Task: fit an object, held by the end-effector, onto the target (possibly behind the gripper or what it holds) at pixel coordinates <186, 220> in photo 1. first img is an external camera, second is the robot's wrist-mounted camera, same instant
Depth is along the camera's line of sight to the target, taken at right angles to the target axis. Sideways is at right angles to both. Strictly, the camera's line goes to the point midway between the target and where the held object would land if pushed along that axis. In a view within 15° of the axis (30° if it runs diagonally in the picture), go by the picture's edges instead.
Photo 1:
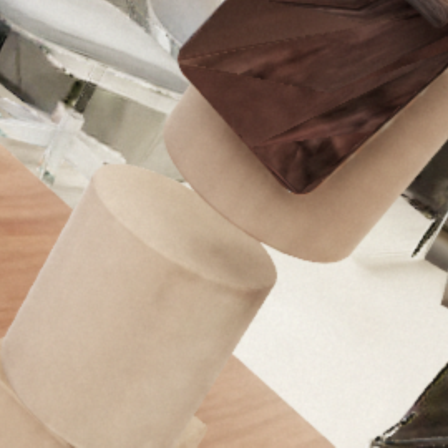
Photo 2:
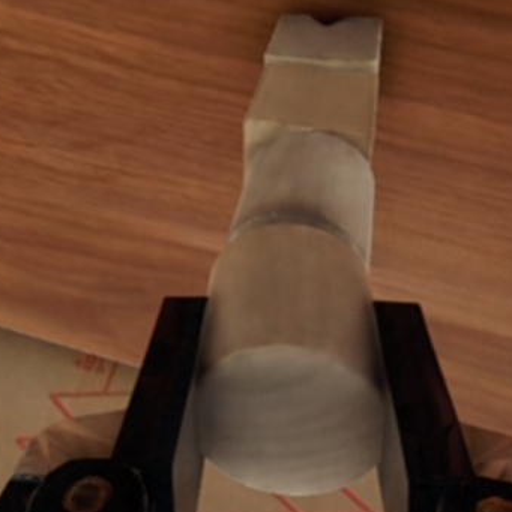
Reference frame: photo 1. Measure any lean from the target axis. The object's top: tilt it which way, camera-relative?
Away from the camera.
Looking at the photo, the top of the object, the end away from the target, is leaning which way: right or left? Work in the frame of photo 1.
right
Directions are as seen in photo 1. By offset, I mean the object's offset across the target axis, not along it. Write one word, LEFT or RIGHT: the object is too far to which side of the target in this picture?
RIGHT
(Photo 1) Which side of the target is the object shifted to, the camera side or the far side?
The camera side, 1.9 mm.
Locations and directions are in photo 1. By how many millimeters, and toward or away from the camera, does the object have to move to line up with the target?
1.9 mm away from the camera.
